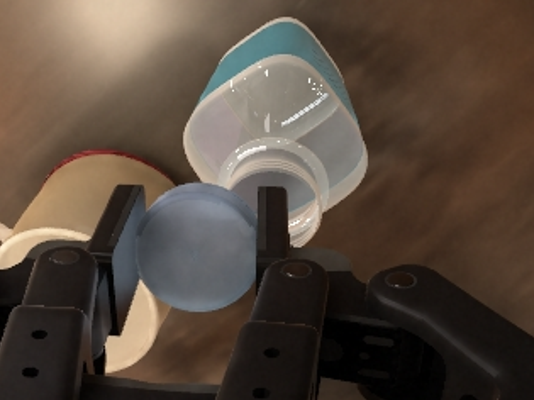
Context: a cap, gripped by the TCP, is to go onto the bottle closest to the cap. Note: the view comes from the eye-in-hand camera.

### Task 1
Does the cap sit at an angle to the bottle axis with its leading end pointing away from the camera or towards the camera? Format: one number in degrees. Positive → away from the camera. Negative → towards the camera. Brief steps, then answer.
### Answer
If it were straight, the cap would be seen about 29° from end-on
It's seen about 14° from end-on
Its back end leans 29 - 14 = 15° towards the camera, so its leading end points away from the camera
Answer: +15
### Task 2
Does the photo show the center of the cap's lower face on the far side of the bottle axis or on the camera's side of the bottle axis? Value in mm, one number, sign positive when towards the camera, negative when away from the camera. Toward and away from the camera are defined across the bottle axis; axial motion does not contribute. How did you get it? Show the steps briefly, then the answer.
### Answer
Leading end at (201, 240), bottle at (270, 213)
Gap along the axis ≈ 8.5 mm
Pushed straight on, it lands at (205, 225)
Its miss has a component of 23.7 px away from the camera
Scale that way ≈ 3.27 px/mm
Offset = 23.7 / 3.27 = 7.2 mm
Answer: -7.2
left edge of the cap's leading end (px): (141, 227)
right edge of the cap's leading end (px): (261, 250)
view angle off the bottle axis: 25°
